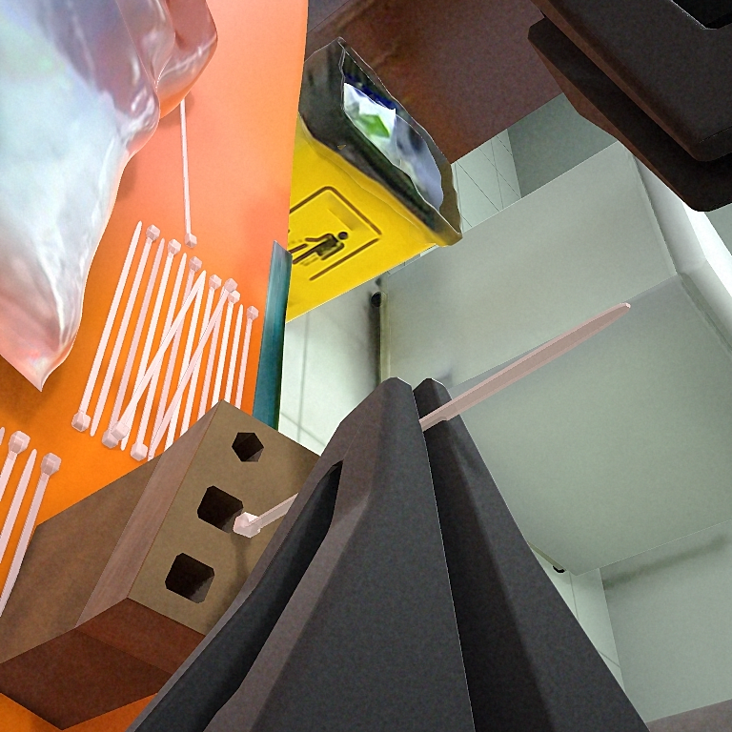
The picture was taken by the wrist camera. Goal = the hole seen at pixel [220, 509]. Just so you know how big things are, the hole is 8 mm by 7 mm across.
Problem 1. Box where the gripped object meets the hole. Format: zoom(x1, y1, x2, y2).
zoom(180, 440, 340, 600)
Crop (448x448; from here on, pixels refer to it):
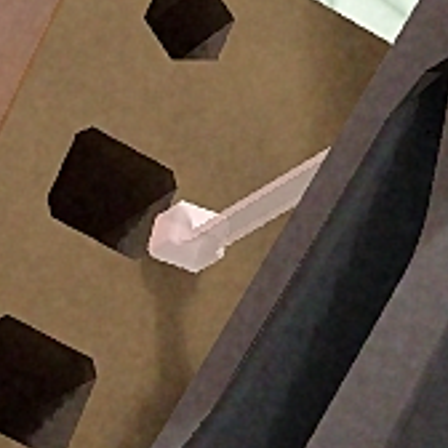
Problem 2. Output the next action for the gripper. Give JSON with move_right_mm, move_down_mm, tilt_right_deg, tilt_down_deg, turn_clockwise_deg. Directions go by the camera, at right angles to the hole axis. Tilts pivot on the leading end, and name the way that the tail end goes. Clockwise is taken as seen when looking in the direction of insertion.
{"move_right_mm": -4.4, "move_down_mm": -3.2, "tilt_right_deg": 1, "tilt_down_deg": 0, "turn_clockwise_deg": 8}
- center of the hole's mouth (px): [113, 193]
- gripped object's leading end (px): [176, 244]
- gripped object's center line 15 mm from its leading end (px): [270, 188]
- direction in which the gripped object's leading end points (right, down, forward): [-0.50, 0.38, 0.78]
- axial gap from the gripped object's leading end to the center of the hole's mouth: 1.0 mm
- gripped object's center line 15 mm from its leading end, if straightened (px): [272, 187]
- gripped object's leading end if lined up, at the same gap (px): [118, 189]
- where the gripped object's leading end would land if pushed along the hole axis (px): [170, 248]
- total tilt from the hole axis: 0.6 degrees
